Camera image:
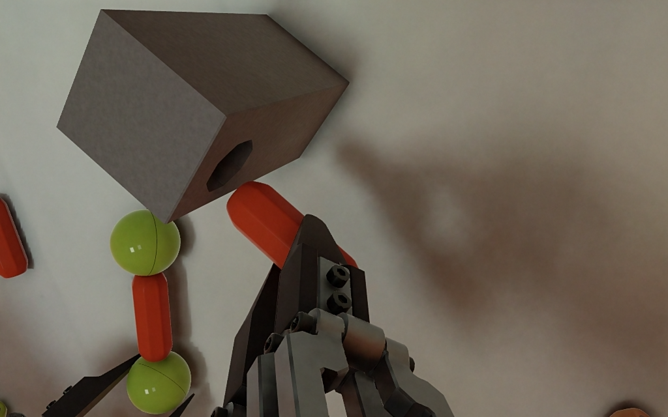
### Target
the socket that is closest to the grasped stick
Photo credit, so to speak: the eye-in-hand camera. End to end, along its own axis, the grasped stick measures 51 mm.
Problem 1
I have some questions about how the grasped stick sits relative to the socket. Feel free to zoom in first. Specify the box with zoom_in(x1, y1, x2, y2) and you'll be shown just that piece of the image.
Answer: zoom_in(160, 100, 320, 260)
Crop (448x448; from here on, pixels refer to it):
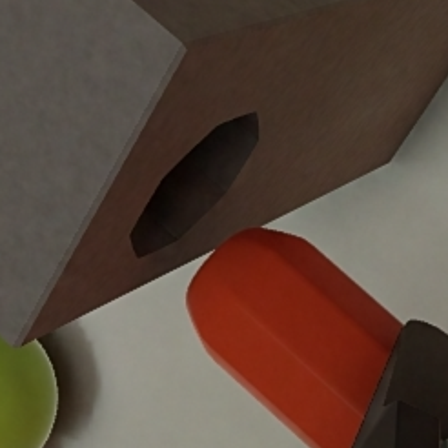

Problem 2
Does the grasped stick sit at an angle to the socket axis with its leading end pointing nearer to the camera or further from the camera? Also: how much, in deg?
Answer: further, 4°

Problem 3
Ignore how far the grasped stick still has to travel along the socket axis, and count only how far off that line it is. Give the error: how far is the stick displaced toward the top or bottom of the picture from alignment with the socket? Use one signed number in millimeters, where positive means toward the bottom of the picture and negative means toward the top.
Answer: +5.3 mm

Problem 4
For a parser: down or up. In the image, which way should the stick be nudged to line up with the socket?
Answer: up

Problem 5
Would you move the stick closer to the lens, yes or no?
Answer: Yes

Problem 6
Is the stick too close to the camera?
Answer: No.

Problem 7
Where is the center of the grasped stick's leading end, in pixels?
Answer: (220, 265)

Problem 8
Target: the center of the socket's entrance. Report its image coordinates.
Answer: (196, 185)

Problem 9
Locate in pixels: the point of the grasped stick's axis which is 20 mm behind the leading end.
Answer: (339, 371)

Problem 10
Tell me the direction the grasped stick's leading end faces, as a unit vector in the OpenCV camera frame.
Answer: [-0.75, -0.64, 0.17]

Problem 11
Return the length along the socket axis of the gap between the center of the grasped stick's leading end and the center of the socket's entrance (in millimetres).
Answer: 6.6 mm

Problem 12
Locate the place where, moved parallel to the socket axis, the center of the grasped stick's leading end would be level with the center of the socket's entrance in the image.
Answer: (180, 230)
